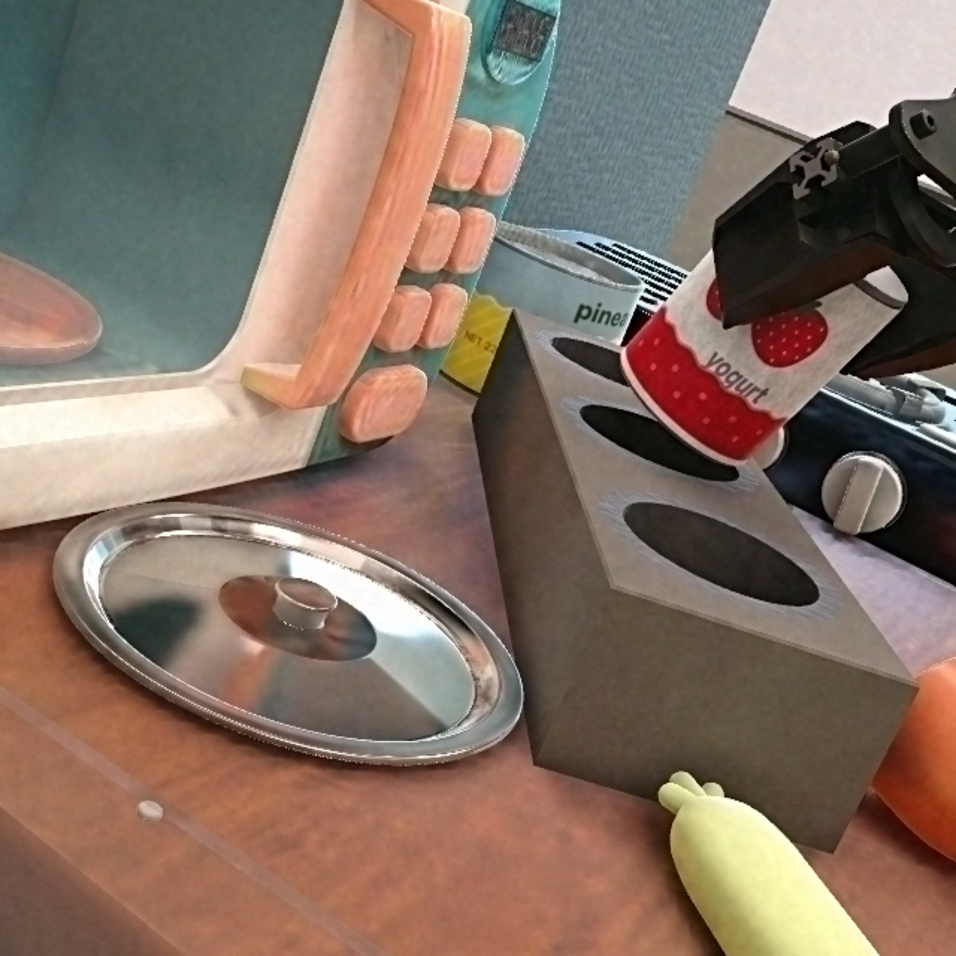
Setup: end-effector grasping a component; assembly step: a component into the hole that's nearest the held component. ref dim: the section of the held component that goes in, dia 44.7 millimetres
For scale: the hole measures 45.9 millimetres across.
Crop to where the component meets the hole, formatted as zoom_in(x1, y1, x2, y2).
zoom_in(510, 160, 850, 500)
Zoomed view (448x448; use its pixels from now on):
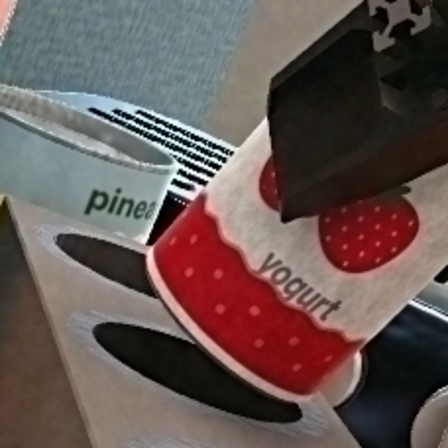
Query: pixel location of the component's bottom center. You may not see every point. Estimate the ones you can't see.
[227, 325]
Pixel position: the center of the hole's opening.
[197, 371]
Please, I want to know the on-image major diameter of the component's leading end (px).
219 px
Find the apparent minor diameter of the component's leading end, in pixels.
70 px
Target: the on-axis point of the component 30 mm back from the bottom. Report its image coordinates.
[328, 219]
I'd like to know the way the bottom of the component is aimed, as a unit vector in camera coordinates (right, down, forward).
[-0.59, 0.67, 0.44]
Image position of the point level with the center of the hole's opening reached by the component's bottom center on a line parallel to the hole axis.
[206, 374]
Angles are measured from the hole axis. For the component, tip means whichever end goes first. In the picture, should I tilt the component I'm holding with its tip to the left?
No
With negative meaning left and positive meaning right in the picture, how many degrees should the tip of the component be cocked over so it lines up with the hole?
19°
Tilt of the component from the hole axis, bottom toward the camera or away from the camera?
Away
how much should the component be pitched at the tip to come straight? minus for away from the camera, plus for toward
+8°
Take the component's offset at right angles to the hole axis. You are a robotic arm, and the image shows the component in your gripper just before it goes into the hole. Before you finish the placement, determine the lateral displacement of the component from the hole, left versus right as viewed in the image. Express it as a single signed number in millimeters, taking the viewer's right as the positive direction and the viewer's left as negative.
+2.0 mm
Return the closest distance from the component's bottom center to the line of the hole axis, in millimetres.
2.0 mm
